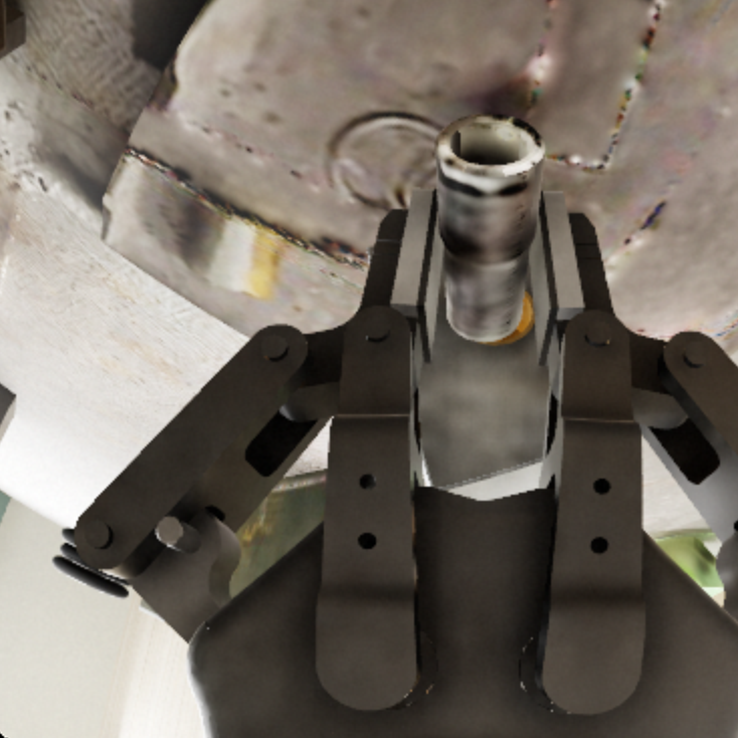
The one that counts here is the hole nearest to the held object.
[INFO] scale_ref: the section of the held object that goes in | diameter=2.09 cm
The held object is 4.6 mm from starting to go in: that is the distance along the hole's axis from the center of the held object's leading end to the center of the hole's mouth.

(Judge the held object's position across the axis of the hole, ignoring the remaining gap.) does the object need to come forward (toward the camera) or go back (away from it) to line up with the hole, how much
back, 5.0 mm

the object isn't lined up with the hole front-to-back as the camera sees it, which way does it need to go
back, away from the camera

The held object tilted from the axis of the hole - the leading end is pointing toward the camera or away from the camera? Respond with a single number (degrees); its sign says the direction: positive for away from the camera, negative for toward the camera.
1

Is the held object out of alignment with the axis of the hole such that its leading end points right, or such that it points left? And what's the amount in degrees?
1 deg left

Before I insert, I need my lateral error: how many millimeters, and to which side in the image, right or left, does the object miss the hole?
2.9 mm, left

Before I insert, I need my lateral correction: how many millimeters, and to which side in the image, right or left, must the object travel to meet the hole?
2.9 mm, right

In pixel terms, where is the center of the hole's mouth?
(494, 310)

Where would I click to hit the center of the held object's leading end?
(484, 314)

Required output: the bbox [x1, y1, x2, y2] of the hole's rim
[457, 283, 531, 341]

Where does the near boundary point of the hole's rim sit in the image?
(493, 341)

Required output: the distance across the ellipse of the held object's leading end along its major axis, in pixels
75

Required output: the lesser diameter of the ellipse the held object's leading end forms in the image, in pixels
58

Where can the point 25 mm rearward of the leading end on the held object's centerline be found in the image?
(486, 253)

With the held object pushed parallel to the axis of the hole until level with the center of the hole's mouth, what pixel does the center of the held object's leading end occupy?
(483, 324)

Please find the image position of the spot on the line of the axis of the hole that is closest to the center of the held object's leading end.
(494, 301)
